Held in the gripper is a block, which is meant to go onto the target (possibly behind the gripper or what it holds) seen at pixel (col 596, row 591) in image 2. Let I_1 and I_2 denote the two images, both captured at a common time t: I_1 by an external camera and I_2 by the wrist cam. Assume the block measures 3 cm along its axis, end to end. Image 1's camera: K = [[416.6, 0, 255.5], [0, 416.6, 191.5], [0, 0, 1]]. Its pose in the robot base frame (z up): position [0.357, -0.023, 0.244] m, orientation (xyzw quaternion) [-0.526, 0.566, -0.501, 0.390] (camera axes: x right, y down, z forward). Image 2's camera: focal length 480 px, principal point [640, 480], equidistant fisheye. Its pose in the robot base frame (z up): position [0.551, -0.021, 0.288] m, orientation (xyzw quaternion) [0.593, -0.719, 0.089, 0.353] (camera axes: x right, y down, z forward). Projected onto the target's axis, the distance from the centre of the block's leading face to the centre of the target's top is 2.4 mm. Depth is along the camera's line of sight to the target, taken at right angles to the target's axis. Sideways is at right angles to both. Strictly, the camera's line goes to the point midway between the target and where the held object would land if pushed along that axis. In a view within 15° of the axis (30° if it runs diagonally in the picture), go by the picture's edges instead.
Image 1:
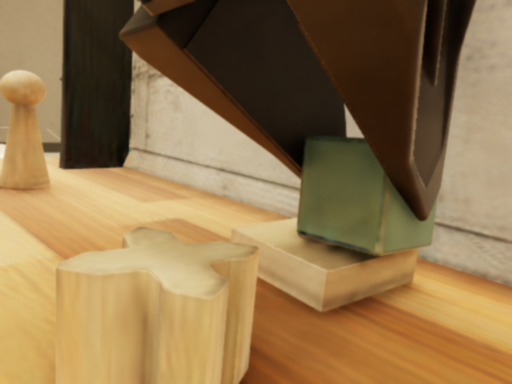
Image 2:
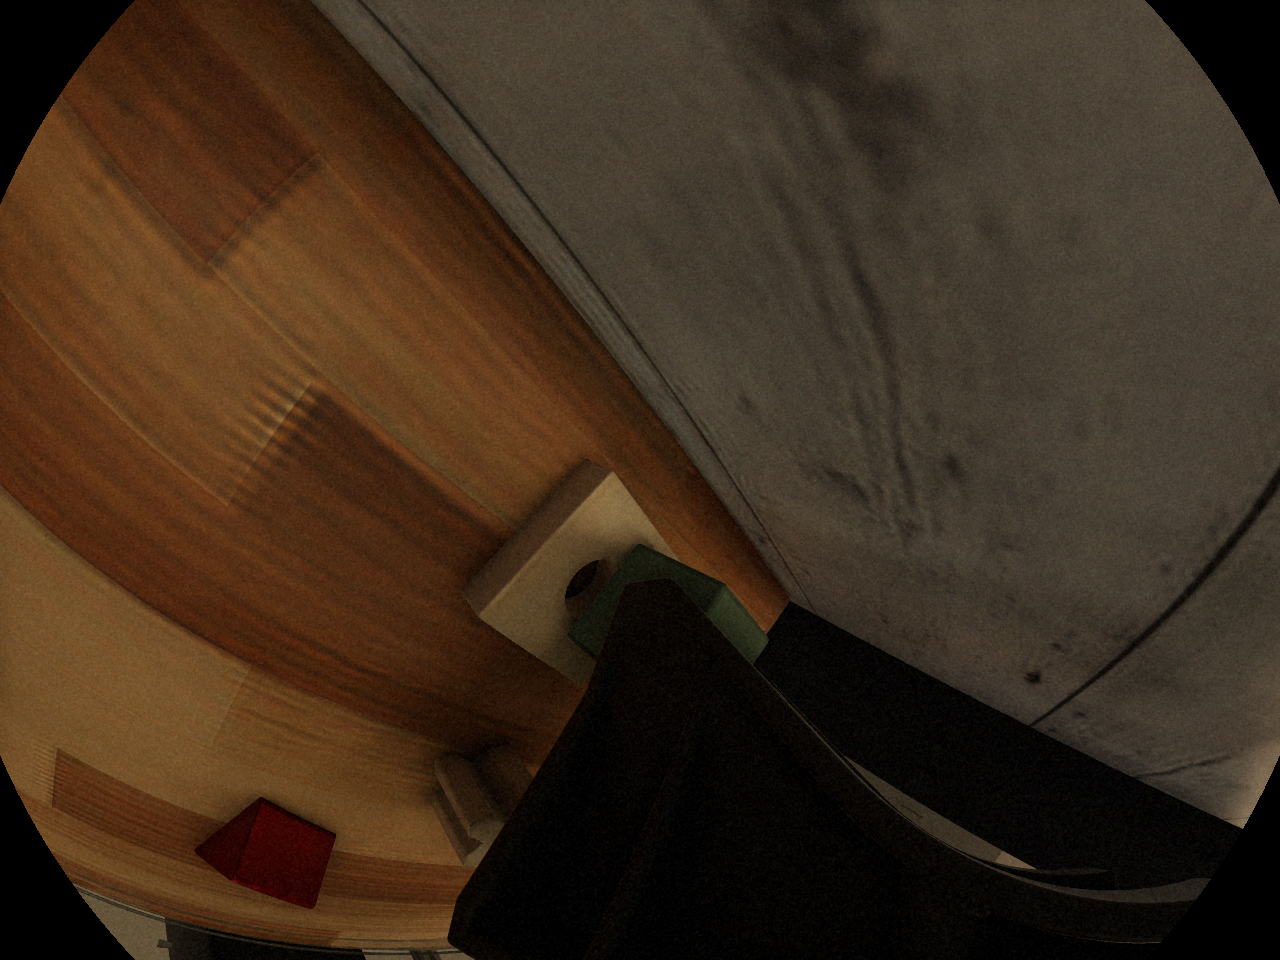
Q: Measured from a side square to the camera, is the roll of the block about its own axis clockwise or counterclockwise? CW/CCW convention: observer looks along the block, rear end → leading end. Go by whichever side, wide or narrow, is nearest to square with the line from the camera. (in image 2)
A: Clockwise
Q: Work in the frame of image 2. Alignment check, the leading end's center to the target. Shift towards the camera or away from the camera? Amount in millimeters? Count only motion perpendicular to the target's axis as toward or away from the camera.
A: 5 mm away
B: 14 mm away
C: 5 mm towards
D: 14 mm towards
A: D
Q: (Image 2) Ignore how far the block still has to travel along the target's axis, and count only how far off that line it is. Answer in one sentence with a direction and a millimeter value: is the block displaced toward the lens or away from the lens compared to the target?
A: It is displaced 14 mm away from the lens.
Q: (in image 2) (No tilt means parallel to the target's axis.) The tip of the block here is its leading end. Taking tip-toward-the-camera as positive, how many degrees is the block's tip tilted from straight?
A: -4.1 degrees
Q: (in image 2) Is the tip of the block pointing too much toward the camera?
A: No
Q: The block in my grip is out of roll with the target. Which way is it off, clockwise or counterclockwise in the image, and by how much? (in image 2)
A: Counterclockwise, by 1.5°.
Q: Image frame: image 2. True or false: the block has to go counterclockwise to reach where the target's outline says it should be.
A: False.
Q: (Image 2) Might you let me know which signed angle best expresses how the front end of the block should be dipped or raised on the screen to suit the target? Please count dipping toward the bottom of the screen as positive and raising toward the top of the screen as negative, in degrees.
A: -3.4°
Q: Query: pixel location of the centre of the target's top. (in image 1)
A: [324, 236]
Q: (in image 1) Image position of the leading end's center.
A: [363, 240]
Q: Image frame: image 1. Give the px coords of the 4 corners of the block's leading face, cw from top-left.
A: [294, 234], [351, 227], [433, 247], [379, 258]
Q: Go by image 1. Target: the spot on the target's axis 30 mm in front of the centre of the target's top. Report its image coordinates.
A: [335, 143]
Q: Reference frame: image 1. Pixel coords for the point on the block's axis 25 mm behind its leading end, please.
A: [372, 157]
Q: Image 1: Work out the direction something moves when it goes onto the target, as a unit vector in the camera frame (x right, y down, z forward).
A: [-0.09, 0.98, 0.19]
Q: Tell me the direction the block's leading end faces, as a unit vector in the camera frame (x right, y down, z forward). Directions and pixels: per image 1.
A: [-0.08, 0.99, 0.10]
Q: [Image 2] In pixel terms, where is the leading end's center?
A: [632, 614]
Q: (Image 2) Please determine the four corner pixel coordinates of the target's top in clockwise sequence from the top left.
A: [613, 470], [686, 567], [583, 686], [477, 617]
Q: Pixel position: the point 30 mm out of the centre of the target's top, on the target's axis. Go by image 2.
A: [678, 657]
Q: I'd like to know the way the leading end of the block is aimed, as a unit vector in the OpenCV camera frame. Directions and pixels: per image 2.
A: [-0.61, -0.20, 0.76]
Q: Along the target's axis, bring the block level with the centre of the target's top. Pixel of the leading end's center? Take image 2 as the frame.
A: [627, 610]
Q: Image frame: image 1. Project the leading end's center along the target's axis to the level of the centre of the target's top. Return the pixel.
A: [361, 248]
